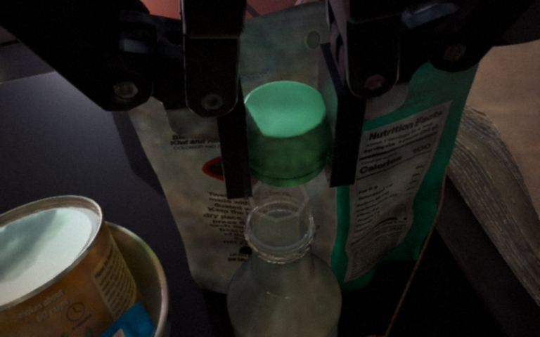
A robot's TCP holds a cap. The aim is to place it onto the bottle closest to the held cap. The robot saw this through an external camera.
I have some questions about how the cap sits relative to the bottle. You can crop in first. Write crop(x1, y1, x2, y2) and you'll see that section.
crop(170, 50, 420, 300)
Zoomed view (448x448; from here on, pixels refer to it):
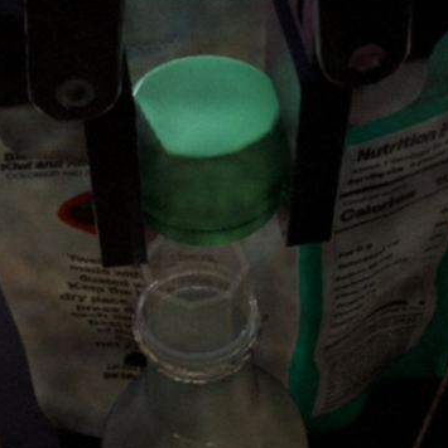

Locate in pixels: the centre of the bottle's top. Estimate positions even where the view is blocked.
[194, 264]

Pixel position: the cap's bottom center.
[206, 190]

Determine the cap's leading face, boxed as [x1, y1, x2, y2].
[132, 138, 281, 246]

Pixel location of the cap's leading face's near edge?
[209, 247]

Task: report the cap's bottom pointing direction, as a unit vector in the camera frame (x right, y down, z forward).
[0.04, 0.68, 0.73]

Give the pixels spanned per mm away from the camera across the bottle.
4.1

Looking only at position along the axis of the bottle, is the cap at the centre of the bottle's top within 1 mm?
no

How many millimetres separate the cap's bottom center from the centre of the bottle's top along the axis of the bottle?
28.0 mm

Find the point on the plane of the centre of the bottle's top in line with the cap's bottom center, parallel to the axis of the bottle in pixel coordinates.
[210, 293]

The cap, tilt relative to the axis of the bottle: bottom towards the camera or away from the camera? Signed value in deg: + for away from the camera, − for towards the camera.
-1

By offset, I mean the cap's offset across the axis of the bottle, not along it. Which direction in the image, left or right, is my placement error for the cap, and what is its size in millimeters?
Right, 2.8 mm

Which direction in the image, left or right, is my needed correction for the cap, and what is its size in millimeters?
Left, 2.8 mm

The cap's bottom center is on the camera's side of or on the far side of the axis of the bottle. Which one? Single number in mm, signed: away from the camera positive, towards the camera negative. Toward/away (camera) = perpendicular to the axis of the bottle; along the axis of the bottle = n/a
-7.0

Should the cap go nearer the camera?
No

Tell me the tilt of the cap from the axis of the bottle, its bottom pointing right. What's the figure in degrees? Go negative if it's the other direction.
0
